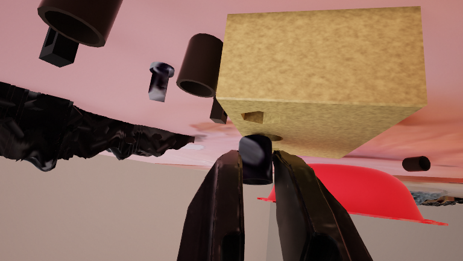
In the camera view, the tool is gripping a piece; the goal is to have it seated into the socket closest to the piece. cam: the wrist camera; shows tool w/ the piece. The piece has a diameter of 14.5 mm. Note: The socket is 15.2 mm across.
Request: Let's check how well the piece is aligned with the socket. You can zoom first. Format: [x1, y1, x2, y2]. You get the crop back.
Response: [200, 110, 310, 220]
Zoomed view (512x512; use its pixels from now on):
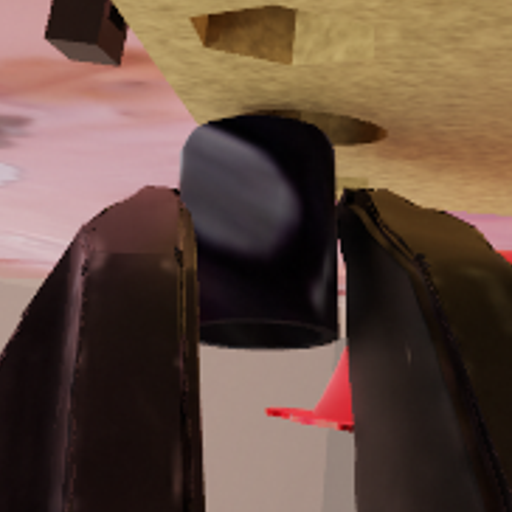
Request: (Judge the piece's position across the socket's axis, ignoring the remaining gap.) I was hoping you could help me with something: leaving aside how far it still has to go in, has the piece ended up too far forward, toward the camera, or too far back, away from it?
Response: forward
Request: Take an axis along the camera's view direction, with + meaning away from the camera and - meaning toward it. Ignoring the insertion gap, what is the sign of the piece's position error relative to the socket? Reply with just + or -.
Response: -
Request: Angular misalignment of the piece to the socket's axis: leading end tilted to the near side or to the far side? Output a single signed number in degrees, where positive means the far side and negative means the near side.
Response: 9
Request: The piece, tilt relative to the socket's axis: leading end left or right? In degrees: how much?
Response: 5 degrees left
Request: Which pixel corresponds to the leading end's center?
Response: [257, 126]
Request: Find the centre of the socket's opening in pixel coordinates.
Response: [309, 128]
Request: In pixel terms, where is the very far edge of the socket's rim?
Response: [306, 144]
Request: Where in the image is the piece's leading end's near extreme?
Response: [257, 99]
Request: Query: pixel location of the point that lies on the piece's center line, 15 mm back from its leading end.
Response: [256, 280]
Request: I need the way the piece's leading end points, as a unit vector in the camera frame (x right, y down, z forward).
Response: [0.04, -0.92, 0.38]
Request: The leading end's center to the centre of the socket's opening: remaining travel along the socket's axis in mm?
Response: 1 mm
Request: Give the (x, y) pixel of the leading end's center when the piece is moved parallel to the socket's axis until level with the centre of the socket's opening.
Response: [259, 112]
